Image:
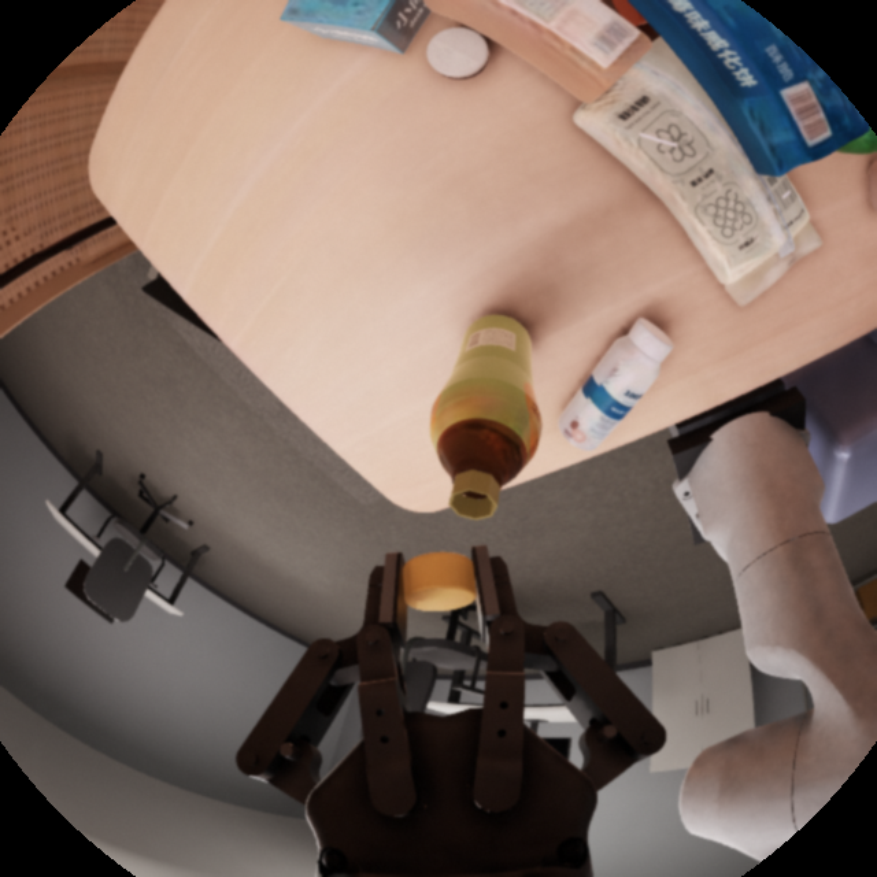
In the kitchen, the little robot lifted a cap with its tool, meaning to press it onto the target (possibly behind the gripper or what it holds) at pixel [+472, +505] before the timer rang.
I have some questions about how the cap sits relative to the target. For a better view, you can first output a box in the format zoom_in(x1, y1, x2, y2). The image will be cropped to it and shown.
zoom_in(370, 430, 580, 640)
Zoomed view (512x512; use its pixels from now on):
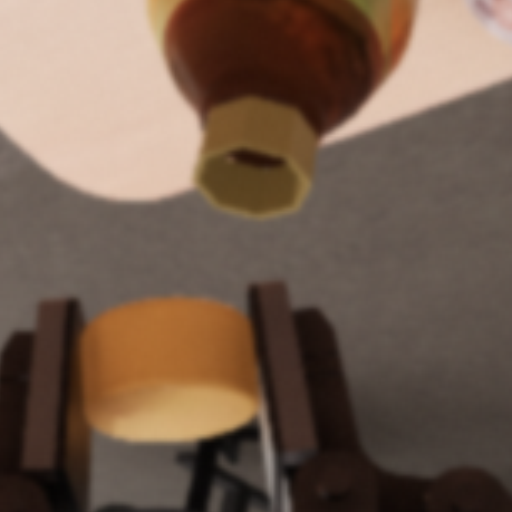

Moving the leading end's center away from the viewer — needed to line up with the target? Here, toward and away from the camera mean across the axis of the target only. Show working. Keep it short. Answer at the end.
Leading end at (166, 333), target at (251, 183)
Gap along the axis ≈ 40.1 mm
Pushed straight on, it lands at (205, 163)
Its miss has a component of 10.1 px toward the viewer
Scale that way ≈ 2.93 px/mm
Offset = 10.1 / 2.93 = 3.4 mm
Answer: yes

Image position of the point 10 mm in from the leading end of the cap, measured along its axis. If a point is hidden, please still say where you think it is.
(170, 384)

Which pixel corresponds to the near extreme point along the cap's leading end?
(173, 294)

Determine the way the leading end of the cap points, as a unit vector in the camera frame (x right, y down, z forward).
[-0.06, -0.70, 0.71]

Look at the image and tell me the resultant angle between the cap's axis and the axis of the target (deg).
15 degrees
